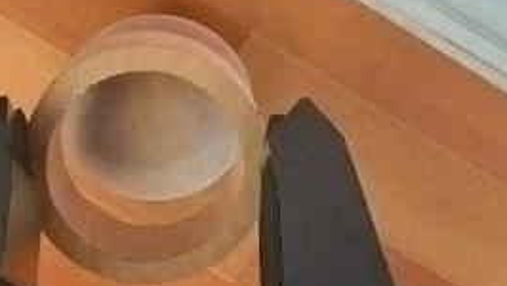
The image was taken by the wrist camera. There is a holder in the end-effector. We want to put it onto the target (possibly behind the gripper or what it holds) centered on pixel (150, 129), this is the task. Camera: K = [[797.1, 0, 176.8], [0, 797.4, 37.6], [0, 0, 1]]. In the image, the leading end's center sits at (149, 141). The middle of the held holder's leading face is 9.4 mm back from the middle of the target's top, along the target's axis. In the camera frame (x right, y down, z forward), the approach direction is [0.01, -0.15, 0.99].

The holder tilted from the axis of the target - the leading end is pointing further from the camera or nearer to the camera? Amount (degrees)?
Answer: Nearer, 0.3°
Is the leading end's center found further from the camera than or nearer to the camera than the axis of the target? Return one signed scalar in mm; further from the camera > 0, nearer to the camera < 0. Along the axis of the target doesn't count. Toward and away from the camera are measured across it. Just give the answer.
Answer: -0.2
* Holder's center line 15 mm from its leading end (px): (145, 167)
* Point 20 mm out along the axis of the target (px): (144, 159)
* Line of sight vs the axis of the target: 15.1°
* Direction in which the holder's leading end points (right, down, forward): [0.01, -0.15, 0.99]
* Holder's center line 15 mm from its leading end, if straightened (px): (145, 166)
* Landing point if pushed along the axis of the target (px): (151, 128)
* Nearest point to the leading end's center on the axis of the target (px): (147, 142)
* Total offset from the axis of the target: 0.3 mm
